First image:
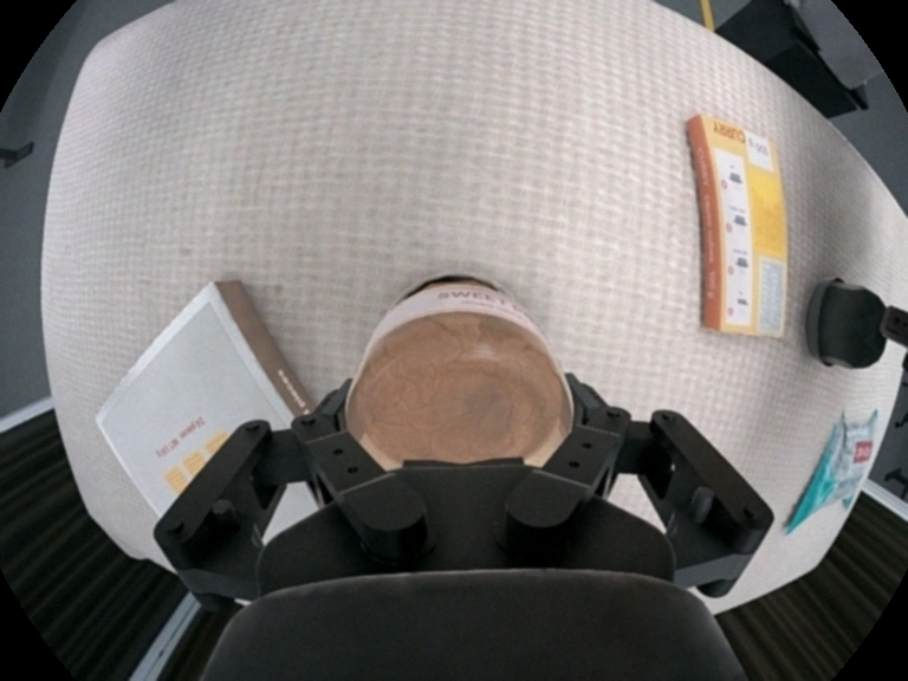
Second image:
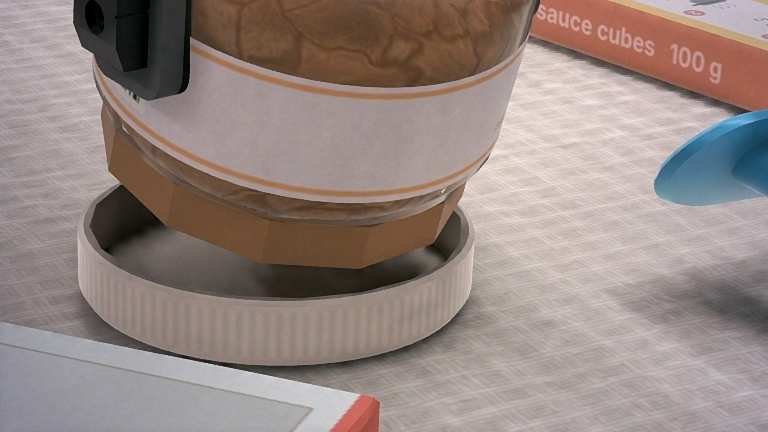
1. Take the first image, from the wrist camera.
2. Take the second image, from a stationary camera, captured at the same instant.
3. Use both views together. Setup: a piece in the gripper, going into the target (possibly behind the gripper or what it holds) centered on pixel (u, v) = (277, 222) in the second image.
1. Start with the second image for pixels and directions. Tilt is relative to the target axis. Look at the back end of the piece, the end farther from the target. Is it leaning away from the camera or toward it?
Toward it

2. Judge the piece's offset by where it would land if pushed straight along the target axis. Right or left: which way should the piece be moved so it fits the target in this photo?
left

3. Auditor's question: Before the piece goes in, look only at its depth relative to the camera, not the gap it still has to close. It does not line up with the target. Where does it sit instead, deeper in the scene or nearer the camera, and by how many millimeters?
Deeper in the scene, 1.0 mm

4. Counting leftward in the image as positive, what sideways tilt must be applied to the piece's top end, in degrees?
10°
